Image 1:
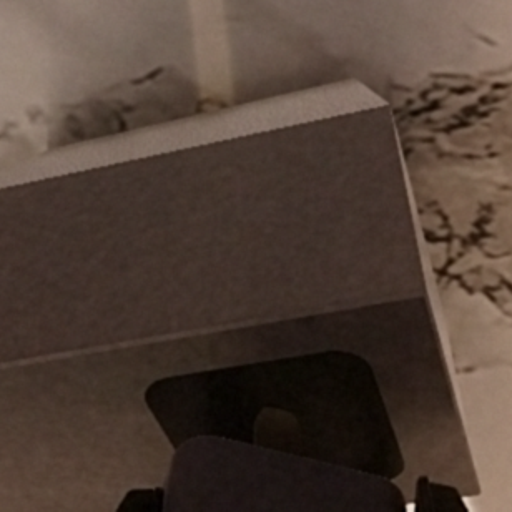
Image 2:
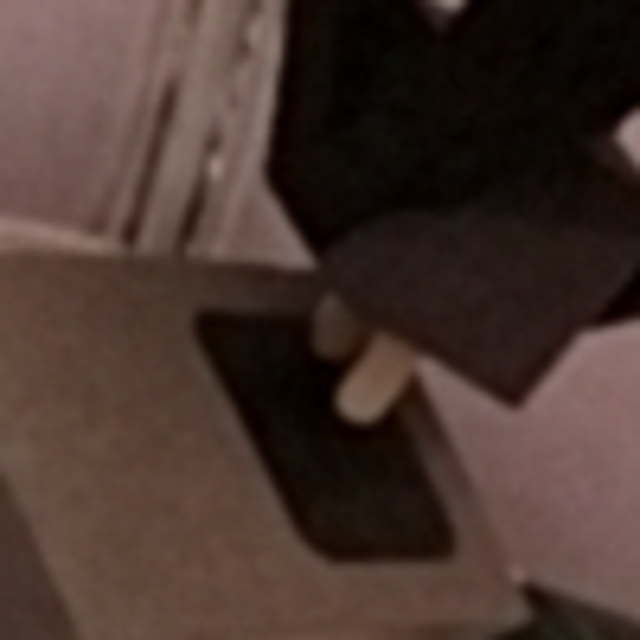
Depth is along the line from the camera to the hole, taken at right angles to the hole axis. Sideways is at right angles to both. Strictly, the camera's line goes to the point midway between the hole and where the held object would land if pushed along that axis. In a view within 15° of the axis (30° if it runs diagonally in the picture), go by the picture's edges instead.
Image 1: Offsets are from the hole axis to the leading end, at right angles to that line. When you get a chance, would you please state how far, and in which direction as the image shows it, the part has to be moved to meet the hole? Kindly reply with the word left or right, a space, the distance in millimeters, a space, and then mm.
right 2 mm
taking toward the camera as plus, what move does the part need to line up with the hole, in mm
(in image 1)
-4 mm
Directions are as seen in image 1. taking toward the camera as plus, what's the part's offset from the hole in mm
+4 mm
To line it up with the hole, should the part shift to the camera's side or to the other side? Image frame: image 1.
the other side
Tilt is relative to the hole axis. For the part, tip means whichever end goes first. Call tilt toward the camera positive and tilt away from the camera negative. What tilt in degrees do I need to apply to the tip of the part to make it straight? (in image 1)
+18°
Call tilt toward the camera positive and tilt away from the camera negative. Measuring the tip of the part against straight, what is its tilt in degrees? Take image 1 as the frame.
-18°
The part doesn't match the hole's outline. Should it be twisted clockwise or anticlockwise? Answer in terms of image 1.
anticlockwise
